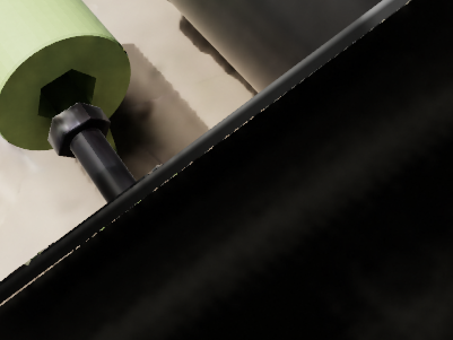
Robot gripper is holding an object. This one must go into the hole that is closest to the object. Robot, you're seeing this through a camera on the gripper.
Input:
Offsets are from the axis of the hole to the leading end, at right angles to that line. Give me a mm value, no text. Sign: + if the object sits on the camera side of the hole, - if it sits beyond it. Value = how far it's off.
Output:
-3.6

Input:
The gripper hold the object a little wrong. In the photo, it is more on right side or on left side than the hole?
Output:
Left side

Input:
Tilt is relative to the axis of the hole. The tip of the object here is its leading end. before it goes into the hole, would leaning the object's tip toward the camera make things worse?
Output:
yes

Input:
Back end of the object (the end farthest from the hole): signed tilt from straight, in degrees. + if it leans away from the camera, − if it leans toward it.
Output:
3.9°
